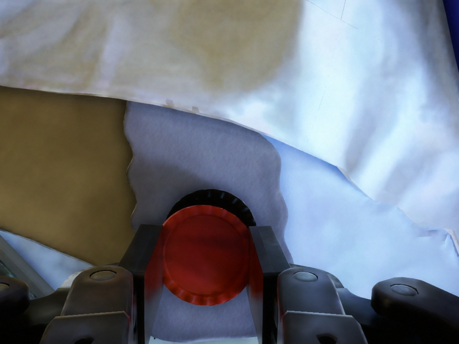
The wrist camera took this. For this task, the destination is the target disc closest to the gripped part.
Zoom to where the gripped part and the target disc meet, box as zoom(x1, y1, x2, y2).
zoom(120, 134, 330, 344)
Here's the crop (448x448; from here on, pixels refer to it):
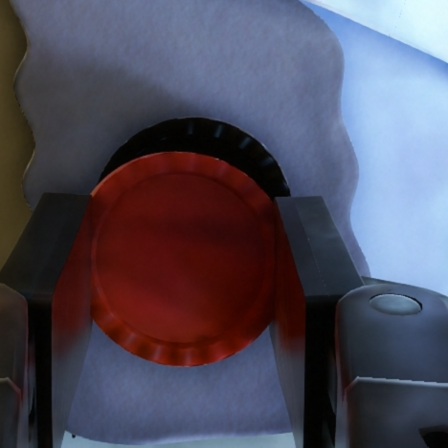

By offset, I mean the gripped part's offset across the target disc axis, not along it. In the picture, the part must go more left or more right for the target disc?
More right

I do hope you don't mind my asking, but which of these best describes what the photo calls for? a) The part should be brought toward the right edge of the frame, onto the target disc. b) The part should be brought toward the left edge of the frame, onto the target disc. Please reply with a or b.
a

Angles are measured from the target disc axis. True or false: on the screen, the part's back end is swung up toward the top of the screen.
True

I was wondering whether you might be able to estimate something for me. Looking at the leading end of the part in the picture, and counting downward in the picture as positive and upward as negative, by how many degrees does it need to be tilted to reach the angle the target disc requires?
-5°

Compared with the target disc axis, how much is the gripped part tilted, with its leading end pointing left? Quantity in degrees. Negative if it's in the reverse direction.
0

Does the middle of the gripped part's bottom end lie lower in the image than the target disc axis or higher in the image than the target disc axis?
Lower

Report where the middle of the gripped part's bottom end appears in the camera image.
(177, 253)

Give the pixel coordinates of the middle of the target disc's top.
(193, 217)

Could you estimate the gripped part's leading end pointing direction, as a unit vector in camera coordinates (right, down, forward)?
[-0.05, 0.04, 1.00]

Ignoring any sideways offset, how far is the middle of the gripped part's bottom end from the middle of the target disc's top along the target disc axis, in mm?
Can't tell exactly from nearly end-on: roughly 0 to 6 mm. A look from the side would help.

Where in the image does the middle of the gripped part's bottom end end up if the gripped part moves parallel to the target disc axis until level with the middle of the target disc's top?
(177, 247)

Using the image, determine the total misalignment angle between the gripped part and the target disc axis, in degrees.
5°
